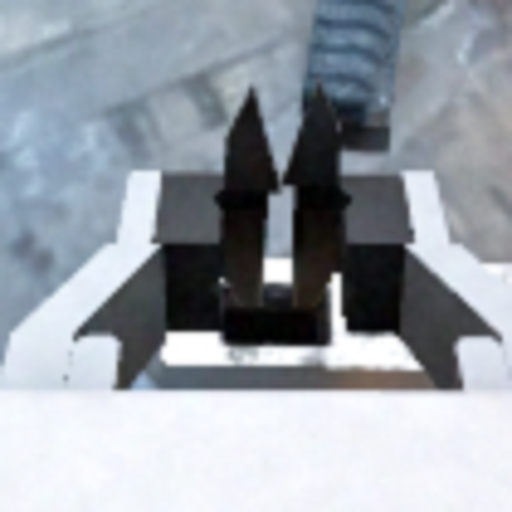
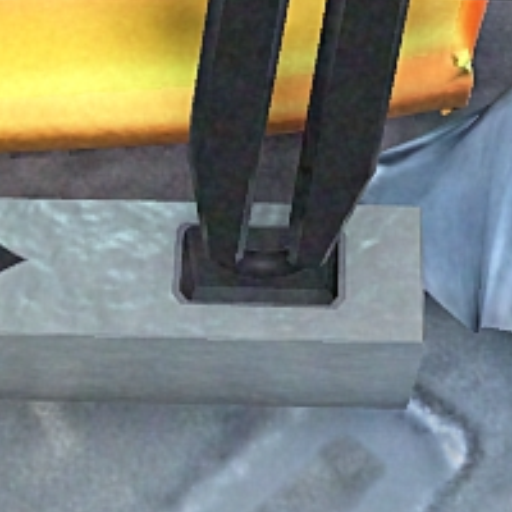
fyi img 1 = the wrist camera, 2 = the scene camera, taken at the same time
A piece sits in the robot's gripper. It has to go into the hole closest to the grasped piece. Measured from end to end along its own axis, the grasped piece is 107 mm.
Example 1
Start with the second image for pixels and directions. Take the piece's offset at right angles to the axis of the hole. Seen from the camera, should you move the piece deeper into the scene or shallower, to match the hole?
Deeper
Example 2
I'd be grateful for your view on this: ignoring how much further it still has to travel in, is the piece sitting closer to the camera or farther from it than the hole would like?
closer
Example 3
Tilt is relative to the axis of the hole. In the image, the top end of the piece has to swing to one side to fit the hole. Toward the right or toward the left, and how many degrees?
Toward the left, 5°
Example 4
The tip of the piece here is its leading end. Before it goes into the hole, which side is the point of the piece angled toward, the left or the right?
It's angled toward the left.
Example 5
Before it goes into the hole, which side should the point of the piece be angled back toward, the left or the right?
It should be angled back toward the right.
